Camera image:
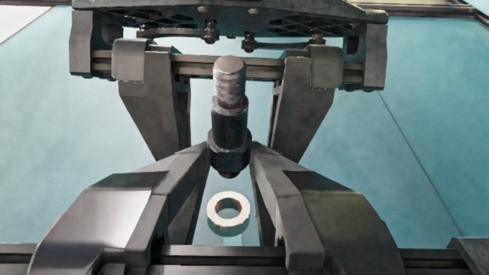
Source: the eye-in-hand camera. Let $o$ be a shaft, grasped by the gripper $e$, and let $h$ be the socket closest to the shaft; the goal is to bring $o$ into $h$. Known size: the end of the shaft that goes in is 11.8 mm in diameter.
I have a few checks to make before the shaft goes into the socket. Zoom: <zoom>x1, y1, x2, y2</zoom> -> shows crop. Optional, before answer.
<zoom>120, 80, 290, 250</zoom>
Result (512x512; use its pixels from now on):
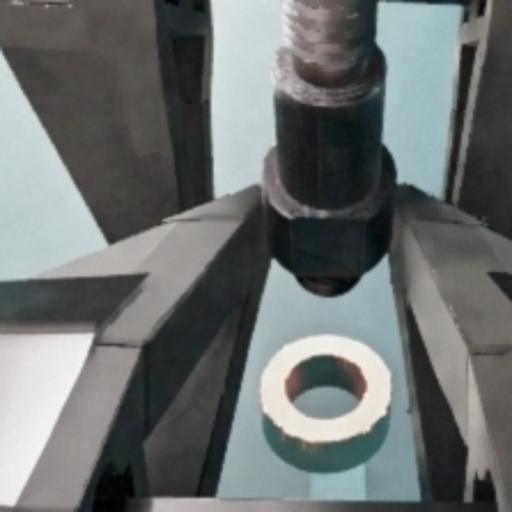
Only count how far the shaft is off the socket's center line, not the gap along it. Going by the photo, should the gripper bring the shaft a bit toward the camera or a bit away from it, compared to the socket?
A bit away from the camera, 2 mm.
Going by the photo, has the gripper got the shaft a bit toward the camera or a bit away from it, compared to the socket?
A bit toward the camera, 2 mm.
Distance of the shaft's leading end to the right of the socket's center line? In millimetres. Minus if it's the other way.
0
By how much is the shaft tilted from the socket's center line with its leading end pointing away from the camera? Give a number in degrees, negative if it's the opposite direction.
11
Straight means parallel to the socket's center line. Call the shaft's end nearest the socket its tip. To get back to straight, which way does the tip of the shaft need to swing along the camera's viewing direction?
Toward the camera
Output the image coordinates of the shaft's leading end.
[327, 271]
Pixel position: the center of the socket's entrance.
[326, 385]
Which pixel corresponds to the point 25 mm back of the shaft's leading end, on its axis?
[327, 177]
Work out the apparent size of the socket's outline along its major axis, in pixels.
81
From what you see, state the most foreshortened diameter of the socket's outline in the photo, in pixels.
65
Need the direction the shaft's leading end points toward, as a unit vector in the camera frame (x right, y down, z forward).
[-0.04, 0.63, 0.77]
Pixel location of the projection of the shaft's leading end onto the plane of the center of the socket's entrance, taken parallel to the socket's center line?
[327, 392]
